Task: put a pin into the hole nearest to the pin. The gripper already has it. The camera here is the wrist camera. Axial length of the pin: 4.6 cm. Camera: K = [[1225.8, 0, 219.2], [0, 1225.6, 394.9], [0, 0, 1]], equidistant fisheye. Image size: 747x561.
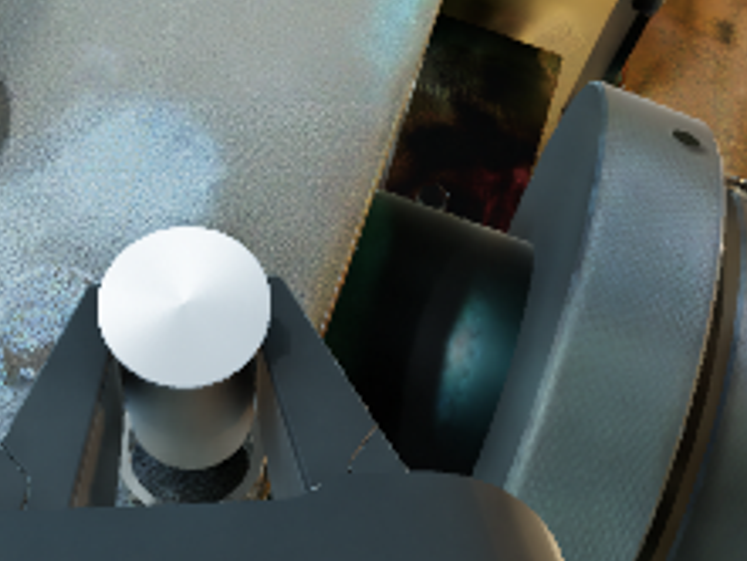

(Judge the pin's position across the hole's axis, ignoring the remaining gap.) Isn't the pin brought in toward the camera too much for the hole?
No
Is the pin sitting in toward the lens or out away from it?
out
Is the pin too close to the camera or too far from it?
Too far
